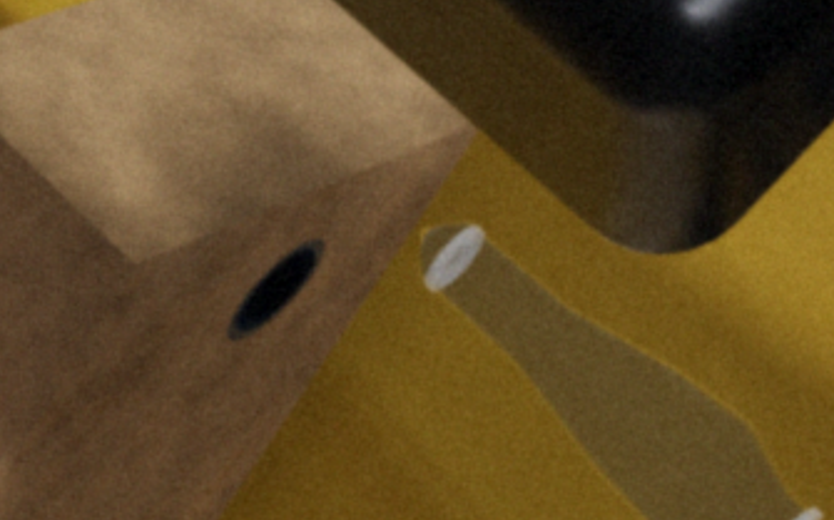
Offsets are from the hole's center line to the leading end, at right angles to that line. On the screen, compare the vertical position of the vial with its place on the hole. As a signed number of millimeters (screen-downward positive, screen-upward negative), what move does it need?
+9 mm

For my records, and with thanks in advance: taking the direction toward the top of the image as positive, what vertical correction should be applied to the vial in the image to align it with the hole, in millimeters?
-9 mm

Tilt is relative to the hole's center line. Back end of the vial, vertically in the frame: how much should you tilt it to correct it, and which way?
2°, down

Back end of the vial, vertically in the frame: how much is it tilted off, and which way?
2°, up

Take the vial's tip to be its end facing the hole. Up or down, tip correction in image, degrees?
Up 2°
